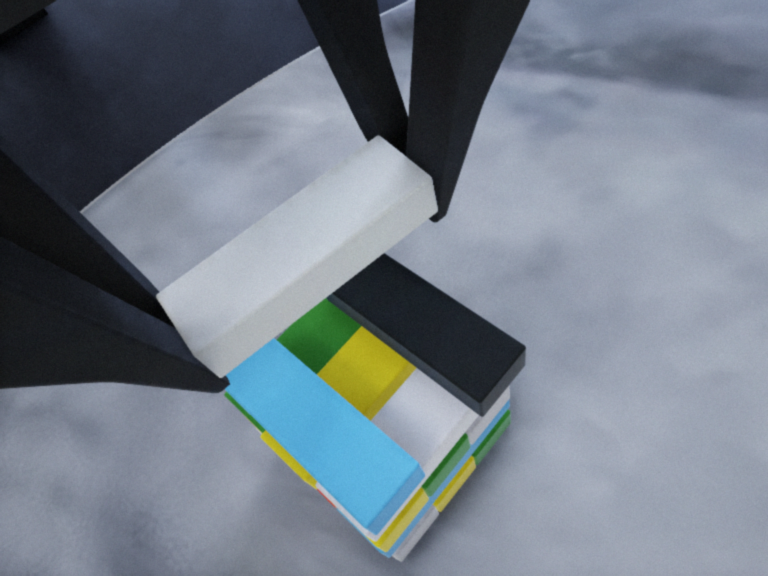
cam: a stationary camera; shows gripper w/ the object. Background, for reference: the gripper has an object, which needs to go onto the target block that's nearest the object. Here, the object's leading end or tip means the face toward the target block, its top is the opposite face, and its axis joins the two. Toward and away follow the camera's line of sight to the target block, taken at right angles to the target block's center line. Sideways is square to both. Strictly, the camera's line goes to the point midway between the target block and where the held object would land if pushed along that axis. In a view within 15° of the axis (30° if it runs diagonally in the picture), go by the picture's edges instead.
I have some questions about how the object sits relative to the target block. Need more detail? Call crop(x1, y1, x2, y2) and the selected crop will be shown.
crop(150, 110, 490, 450)
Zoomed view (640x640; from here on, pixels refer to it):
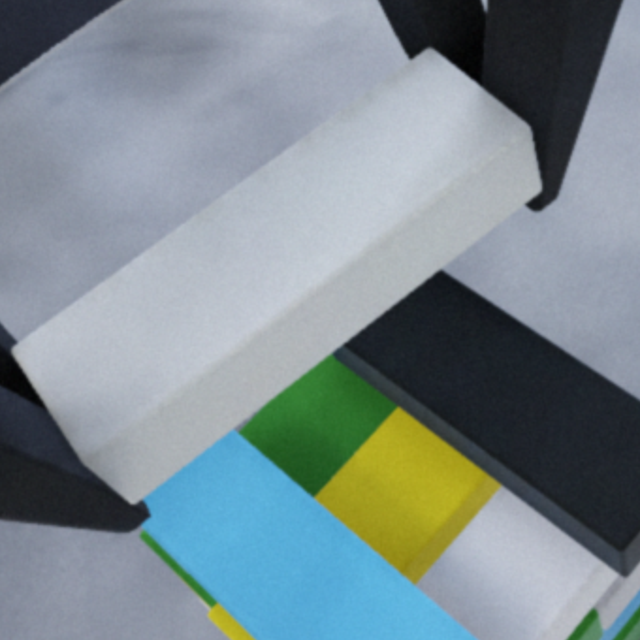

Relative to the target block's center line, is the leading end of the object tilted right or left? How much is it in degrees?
0°

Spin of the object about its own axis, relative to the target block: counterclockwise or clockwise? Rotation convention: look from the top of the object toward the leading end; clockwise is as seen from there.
Clockwise

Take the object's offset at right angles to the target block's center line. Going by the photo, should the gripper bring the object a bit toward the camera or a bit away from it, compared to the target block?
A bit toward the camera, 5.0 mm.

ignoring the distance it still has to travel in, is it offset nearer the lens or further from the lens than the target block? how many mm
further from the lens, 5.0 mm

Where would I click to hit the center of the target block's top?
x=395, y=488

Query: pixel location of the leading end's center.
x=304, y=294

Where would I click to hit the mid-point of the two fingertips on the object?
x=320, y=324

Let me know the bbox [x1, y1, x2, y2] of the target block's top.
[304, 404, 488, 580]

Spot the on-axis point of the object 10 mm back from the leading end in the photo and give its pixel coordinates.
x=271, y=236

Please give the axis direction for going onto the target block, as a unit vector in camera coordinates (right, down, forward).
[0.20, 0.51, 0.84]

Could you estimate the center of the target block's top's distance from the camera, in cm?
14.1 cm

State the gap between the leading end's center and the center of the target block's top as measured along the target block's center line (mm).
38.2

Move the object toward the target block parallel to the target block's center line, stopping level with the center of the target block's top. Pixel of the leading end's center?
x=392, y=450

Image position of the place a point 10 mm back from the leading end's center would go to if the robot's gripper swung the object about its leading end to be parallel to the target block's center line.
x=271, y=237
